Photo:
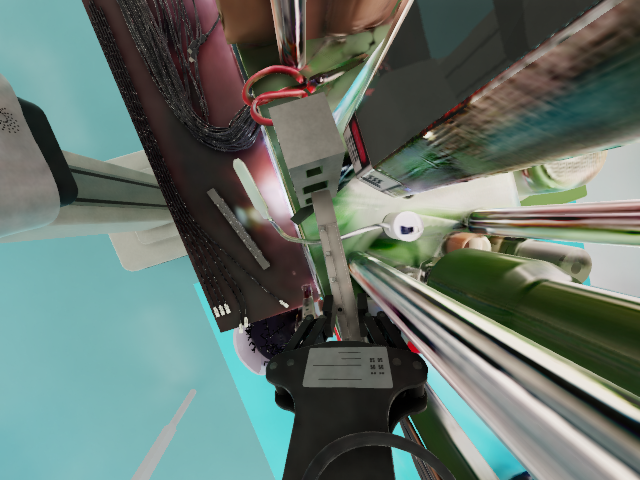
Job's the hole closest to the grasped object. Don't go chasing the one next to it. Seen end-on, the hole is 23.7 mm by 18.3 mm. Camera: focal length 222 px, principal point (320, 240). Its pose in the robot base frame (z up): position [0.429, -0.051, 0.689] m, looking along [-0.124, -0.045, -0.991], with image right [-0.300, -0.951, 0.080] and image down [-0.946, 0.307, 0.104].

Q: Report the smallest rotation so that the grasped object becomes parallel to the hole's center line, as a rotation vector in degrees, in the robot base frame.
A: [2, -4, 6]
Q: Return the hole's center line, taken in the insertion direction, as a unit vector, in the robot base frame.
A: [0.97, 0.00, -0.25]
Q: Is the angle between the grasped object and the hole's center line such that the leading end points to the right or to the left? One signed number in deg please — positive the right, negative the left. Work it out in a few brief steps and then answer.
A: Leading end at (320, 193)
50 mm back along its center line: (331, 243)
If it were straight, that would be at (336, 242)
The difference has a component of 5.5 px to the left
At about 1.09 px/mm, that's 5.5 / 1.09 = 5.0 mm
Its tail end leans asin(5.0 / 50) = 6° that way, so its leading end points to the right
Answer: 6
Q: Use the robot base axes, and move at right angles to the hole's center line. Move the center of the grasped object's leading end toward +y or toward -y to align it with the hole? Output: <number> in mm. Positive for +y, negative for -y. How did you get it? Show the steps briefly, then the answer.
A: Move to the right ≈ -2.5 mm, along [0.03, -0.99, 0.10]
Move away from the viewer ≈ -0.2 mm, along [-0.25, -0.11, -0.96]
y: -2.5 × -0.99 + -0.2 × -0.11 = 2.5 mm
Answer: 2.5
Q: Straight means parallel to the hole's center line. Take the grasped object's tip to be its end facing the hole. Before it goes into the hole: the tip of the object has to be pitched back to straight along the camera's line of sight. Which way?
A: Toward the lens
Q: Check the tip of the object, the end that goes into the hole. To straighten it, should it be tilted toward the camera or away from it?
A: Toward the camera
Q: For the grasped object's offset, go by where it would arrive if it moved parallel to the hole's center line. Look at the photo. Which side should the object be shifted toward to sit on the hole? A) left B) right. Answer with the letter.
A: A
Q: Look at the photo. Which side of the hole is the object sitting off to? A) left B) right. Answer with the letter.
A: B
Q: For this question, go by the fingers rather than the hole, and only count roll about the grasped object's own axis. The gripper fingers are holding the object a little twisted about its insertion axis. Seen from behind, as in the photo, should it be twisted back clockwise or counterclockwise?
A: Counterclockwise
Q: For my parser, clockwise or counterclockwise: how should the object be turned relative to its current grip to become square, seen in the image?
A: counterclockwise
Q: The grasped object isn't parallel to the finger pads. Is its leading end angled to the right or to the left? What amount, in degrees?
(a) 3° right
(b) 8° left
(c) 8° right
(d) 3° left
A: b
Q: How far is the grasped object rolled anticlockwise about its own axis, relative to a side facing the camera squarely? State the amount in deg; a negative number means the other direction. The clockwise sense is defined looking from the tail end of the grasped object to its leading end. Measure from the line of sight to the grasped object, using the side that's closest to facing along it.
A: -5
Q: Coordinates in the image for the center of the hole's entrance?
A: (315, 187)
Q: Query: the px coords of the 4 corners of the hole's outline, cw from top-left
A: (303, 187), (327, 179), (326, 187), (304, 194)
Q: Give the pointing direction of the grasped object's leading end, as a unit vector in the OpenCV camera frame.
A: [-0.20, -0.96, 0.21]
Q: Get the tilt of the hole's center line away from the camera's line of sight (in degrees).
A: 69
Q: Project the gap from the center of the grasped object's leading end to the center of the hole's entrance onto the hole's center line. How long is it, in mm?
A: 7.1 mm
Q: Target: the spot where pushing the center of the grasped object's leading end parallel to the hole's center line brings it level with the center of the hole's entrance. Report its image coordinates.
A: (317, 186)
